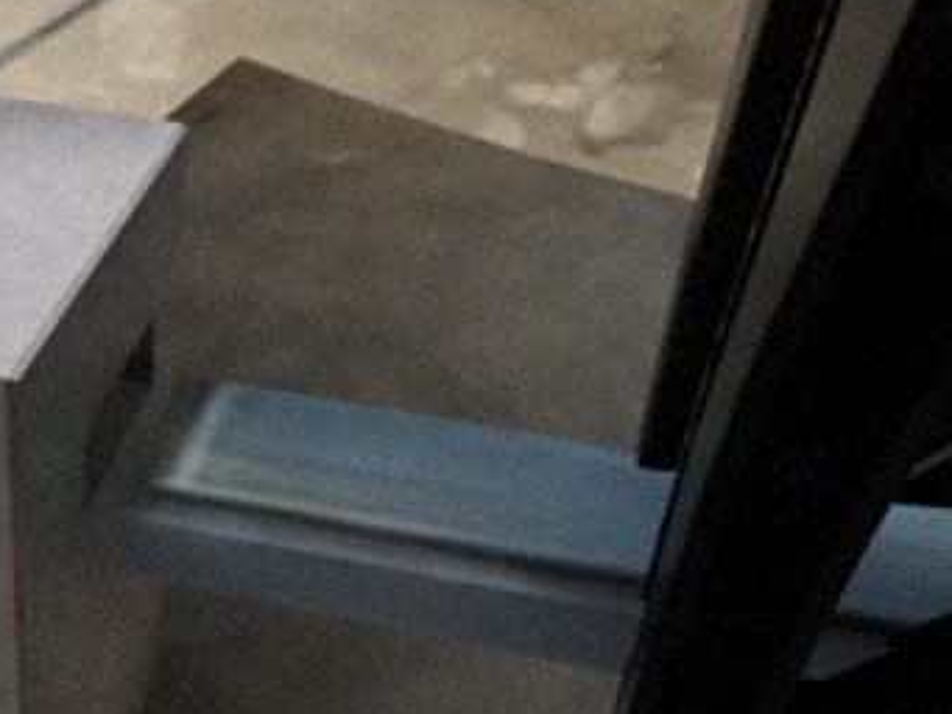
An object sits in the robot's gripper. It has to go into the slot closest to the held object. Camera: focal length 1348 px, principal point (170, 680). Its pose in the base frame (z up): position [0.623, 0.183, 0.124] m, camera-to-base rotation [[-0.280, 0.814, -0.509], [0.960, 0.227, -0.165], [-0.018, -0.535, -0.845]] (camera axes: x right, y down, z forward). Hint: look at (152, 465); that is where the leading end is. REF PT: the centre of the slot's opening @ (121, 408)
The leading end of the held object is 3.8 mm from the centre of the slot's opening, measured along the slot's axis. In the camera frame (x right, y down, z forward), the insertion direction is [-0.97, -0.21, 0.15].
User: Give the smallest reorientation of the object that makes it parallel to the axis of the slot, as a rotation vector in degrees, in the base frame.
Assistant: [-2, 0, 1]
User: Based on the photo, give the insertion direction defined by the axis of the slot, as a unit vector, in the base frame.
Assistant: [0.03, -1.00, 0.00]
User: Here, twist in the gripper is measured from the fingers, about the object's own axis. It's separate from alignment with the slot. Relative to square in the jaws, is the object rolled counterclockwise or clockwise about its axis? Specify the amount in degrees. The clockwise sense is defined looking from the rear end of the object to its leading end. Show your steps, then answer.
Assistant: Across its leading end, its midline runs from (152, 497) to (152, 431)
Square in the fingers, that would run from (152, 497) to (152, 432)
So it's rolled about 2° clockwise
=> clockwise, 2°
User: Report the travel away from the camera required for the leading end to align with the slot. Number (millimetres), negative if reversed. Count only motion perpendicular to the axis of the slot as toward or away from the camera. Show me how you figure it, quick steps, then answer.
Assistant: Leading end at (152, 465), slot at (121, 408)
Gap along the axis ≈ 3.8 mm
Pushed straight in, it lands at (104, 456)
Its miss has a component of 8.5 px toward the camera
Scale that way ≈ 2.94 px/mm
Offset = 8.5 / 2.94 = 2.9 mm
=> 2.9
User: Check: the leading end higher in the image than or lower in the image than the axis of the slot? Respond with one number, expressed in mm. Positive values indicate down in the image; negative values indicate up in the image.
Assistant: 3.8
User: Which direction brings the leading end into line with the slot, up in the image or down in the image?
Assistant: up
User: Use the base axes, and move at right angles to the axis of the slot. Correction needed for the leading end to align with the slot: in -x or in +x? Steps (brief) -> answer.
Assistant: Move down in the image ≈ -3.8 mm, along [0.75, 0.02, -0.66]
Move away from the camera ≈ 2.9 mm, along [-0.66, -0.02, -0.75]
x: -3.8 × 0.75 + 2.9 × -0.66 = -4.8 mm
=> -x
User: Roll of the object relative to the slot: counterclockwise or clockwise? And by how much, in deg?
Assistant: counterclockwise, 2°
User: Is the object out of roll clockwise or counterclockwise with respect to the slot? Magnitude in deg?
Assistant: counterclockwise, 2°
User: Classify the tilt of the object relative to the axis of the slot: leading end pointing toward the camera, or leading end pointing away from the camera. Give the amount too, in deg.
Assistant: away, 2°
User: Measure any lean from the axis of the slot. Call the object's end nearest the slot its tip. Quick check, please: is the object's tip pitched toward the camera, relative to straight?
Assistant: No
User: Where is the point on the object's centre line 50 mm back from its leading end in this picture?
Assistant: (844, 592)
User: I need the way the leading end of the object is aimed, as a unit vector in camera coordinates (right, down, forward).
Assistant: [-0.96, -0.21, 0.18]
